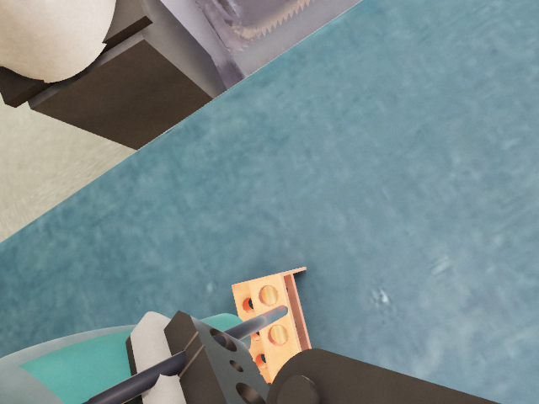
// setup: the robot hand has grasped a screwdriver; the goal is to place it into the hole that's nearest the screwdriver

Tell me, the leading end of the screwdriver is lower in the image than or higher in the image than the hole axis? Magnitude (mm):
Lower, 2.5 mm

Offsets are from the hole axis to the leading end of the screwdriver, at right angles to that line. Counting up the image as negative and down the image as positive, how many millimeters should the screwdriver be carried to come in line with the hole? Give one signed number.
-2.5 mm

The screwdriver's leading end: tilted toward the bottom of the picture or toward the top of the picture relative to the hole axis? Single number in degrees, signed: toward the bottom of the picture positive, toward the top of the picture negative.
+1

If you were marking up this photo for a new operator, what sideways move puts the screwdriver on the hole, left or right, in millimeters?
Left, 19.9 mm

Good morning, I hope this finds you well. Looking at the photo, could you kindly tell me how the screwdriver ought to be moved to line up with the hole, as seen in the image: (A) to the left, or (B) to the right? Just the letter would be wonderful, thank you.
A

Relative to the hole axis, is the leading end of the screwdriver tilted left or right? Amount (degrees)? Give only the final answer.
Right, 1°
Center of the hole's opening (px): (268, 295)
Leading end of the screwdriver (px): (286, 308)
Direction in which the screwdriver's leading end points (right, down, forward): [0.26, 0.11, 0.96]
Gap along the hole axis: 38.6 mm
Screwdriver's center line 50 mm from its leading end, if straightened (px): (263, 323)
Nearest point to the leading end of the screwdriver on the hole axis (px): (251, 302)
